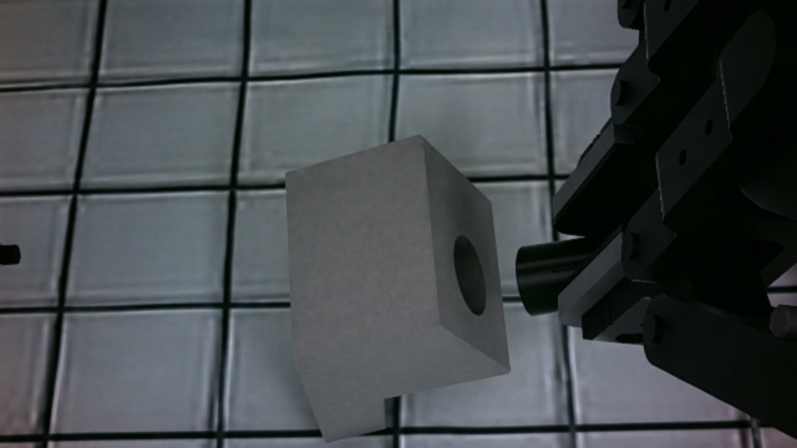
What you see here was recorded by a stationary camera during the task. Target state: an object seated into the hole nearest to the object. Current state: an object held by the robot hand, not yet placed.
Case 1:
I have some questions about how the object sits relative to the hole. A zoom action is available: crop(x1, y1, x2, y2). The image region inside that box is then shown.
crop(400, 120, 630, 350)
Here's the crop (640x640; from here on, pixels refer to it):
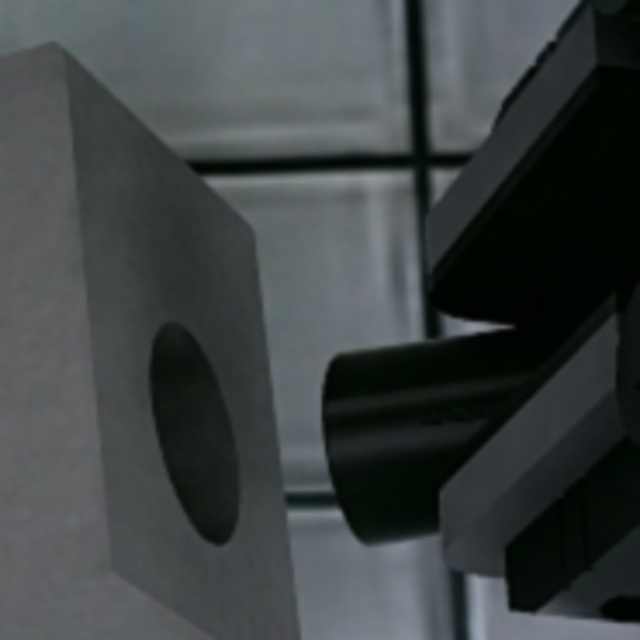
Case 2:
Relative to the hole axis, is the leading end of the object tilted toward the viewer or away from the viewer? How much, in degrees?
1° away
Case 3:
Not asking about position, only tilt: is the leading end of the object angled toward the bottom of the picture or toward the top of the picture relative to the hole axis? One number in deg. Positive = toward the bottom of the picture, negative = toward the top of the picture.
-4
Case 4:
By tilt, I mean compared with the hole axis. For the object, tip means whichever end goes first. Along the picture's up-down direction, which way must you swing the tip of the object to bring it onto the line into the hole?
Downward
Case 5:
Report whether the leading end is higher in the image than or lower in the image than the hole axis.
Lower
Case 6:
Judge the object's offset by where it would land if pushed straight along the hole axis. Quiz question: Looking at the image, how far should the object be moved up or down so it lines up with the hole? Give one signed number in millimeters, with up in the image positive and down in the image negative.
+4.2 mm
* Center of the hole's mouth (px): (196, 433)
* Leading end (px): (354, 450)
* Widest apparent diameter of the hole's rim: 230 px
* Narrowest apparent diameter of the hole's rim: 74 px
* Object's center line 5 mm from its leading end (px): (413, 440)
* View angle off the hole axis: 71°
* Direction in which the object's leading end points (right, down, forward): [-0.91, 0.17, 0.38]
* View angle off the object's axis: 73°
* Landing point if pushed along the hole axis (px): (208, 483)
